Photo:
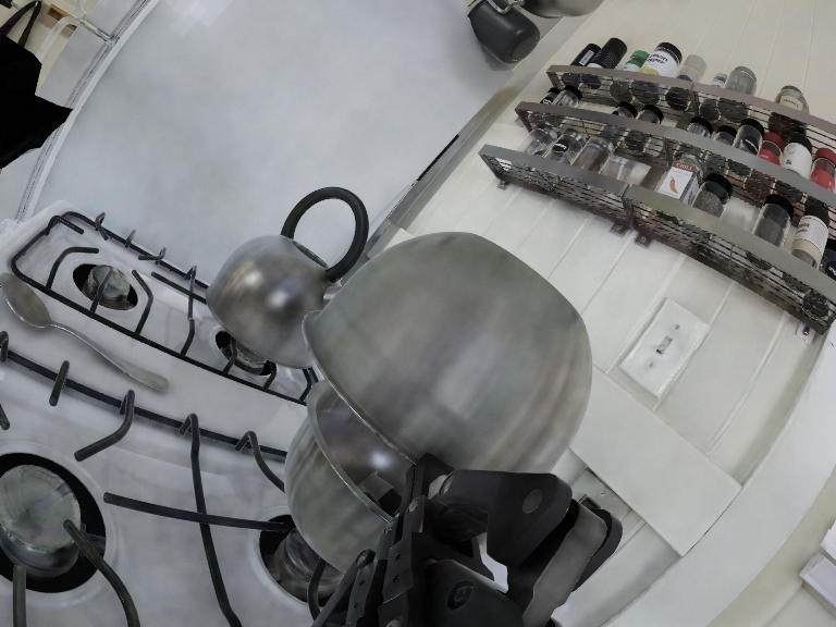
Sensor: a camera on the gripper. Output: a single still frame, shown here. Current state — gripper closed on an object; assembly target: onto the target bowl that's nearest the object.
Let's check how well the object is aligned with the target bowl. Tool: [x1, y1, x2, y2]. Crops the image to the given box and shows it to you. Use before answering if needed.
[200, 197, 630, 627]
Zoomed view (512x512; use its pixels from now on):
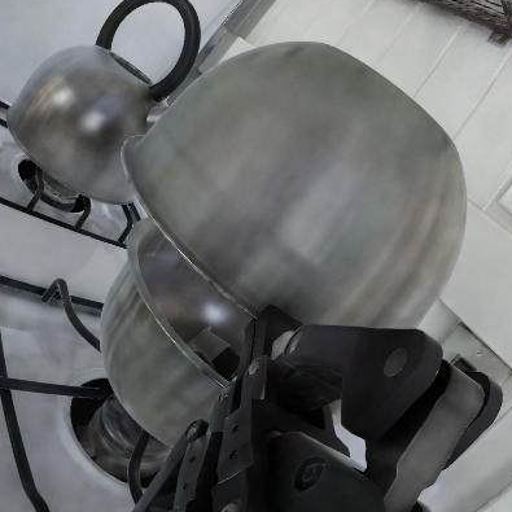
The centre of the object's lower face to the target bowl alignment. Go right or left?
right
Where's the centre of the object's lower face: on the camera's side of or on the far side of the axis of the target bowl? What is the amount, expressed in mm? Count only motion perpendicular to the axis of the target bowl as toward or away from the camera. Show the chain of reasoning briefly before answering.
Bottom at (269, 244), target bowl at (253, 310)
Gap along the axis ≈ 35.8 mm
Pushed straight on, it lands at (234, 285)
Its miss has a component of 6.9 px away from the camera
Scale that way ≈ 0.59 px/mm
Offset = 6.9 / 0.59 = 11.7 mm
Answer: far side, 11.7 mm
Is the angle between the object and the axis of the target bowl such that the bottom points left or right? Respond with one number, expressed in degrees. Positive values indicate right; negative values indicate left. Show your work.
Bottom at (269, 244)
50 mm back along its center line: (320, 182)
If it were straight, that would be at (321, 183)
The difference has a component of 0.7 px left
At about 1.64 px/mm, that's 0.7 / 1.64 = 0.4 mm
Its upper end leans asin(0.4 / 50) = 0° that way
Answer: 0
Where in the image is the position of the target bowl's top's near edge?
(205, 371)
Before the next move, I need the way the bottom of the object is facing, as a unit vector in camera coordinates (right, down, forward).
[-0.61, 0.79, 0.08]
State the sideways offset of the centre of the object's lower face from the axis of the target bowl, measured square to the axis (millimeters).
22.5 mm
